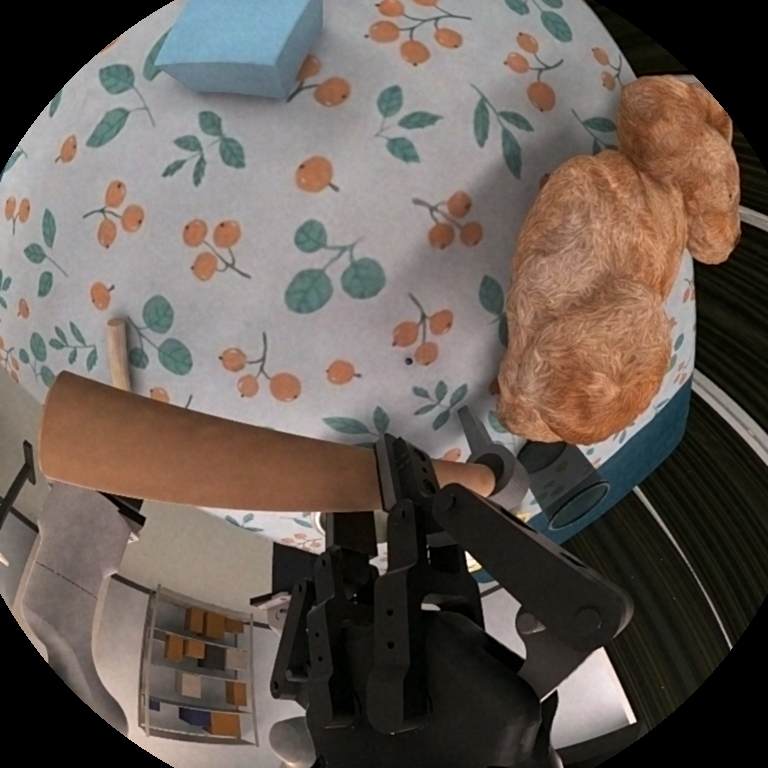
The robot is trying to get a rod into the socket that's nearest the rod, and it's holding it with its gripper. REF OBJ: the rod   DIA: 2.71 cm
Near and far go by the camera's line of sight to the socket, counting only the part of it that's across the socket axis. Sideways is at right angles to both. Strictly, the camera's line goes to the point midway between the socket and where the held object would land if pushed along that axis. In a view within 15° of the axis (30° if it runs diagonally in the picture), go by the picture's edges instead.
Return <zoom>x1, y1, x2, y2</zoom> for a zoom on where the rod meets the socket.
<zoom>380, 410, 530, 560</zoom>
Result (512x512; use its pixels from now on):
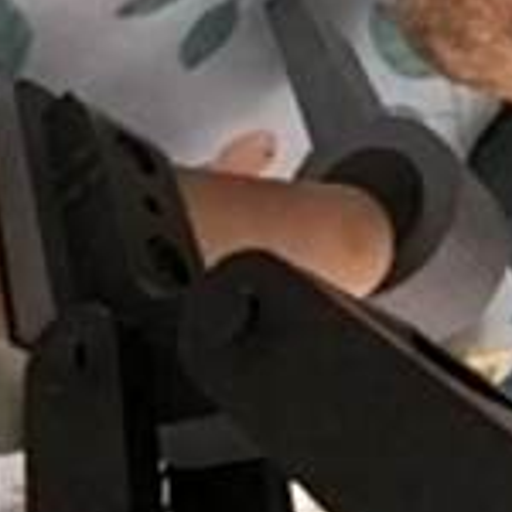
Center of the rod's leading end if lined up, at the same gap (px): (347, 188)

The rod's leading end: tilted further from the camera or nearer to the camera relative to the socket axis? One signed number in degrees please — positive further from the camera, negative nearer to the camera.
16

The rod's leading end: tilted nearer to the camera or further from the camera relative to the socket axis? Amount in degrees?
16° further
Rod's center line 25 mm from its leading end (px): (293, 245)
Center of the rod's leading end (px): (338, 245)
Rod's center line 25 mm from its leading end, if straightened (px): (288, 205)
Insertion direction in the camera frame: [0.65, 0.56, 0.51]
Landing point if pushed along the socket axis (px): (357, 259)
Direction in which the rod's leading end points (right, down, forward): [0.64, 0.27, 0.72]
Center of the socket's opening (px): (365, 204)
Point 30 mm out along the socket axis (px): (310, 155)

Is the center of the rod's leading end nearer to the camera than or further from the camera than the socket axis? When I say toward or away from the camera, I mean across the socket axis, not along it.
Nearer

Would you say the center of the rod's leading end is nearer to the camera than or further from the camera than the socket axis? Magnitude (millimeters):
8.5 mm nearer
